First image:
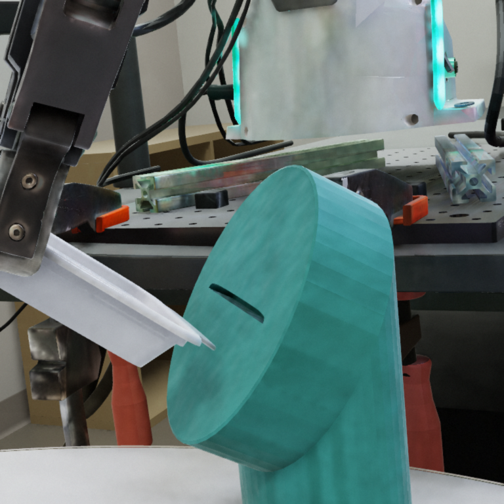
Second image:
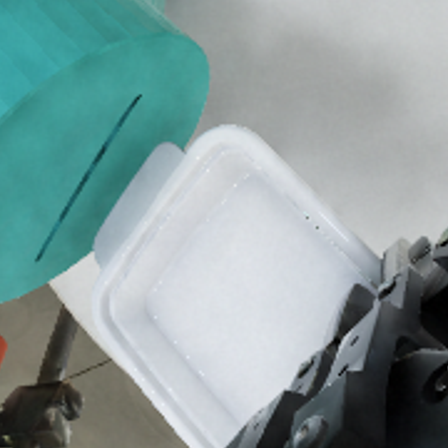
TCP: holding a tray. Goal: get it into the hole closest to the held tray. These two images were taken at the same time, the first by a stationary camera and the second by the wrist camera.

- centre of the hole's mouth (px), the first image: [235, 300]
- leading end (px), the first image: [202, 336]
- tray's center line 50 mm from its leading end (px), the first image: [98, 274]
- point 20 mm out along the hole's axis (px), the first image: [191, 281]
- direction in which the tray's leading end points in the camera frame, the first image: [0.79, 0.52, 0.32]
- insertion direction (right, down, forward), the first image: [0.86, 0.39, 0.33]
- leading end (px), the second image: [123, 192]
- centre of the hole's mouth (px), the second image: [80, 186]
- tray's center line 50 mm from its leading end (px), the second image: [211, 298]
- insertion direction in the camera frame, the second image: [-0.72, -0.65, 0.22]
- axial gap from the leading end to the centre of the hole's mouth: 0.006 m
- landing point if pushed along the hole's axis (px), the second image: [113, 181]
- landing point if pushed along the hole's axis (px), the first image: [215, 341]
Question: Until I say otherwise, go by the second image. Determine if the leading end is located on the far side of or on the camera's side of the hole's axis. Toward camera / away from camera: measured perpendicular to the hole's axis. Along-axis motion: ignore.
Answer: far side
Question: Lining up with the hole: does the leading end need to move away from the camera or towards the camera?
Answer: towards
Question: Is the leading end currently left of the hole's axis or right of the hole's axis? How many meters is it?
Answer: right, 0.010 m
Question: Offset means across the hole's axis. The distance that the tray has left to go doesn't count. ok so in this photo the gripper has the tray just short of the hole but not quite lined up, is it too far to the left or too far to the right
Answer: too far to the right
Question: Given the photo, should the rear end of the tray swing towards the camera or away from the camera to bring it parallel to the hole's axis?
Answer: away
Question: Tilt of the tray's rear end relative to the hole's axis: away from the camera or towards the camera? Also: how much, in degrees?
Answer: towards, 7°
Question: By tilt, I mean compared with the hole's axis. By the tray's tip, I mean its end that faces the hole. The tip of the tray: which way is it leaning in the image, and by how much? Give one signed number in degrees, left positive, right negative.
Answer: -5°
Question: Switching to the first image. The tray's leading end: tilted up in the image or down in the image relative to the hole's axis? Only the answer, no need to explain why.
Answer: down
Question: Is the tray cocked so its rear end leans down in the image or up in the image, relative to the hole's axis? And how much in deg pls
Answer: up, 8°
